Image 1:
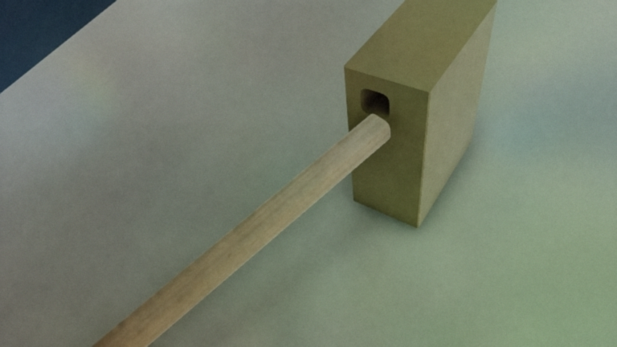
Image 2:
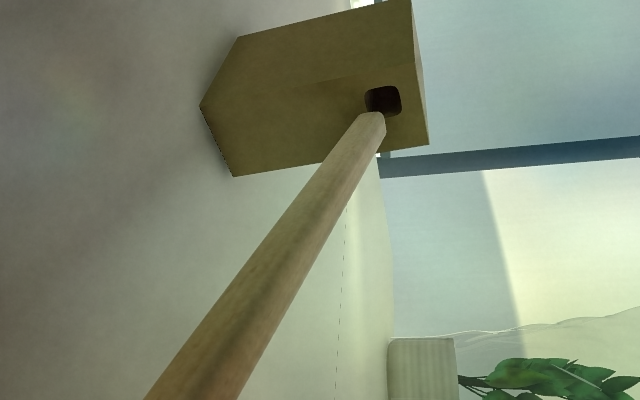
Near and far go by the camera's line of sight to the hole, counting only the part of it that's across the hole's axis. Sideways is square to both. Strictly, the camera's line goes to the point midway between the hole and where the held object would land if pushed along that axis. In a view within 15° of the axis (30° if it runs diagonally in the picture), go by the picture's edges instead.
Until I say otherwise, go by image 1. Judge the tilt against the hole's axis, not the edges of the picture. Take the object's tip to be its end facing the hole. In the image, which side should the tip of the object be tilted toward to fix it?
Left
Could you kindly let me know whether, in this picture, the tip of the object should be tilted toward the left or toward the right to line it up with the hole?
The tip should be tilted toward the left.
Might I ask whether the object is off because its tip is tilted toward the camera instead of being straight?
Yes
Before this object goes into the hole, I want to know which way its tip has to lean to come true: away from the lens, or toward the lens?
Away from the lens
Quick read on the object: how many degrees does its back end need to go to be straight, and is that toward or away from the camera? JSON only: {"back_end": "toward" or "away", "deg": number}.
{"back_end": "toward", "deg": 13}
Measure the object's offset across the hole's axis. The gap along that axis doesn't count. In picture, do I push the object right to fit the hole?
No
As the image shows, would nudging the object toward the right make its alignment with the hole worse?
Yes
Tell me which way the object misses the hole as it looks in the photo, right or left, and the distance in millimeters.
Right, 5.5 millimeters
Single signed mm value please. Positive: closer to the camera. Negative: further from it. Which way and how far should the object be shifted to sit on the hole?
1.4
